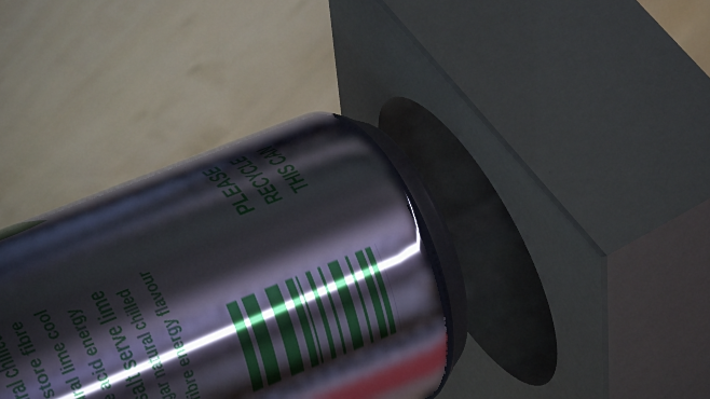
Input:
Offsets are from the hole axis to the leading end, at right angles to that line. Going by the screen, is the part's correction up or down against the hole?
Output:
The correction is down on the screen.

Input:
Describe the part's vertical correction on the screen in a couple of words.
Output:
Move it down

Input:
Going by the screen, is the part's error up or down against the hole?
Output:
The error is up on the screen.

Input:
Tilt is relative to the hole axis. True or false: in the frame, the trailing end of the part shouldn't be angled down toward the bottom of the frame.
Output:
False

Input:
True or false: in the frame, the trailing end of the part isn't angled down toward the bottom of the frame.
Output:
True

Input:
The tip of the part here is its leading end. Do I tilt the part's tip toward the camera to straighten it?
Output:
Yes.

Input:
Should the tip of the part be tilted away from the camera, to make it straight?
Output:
No
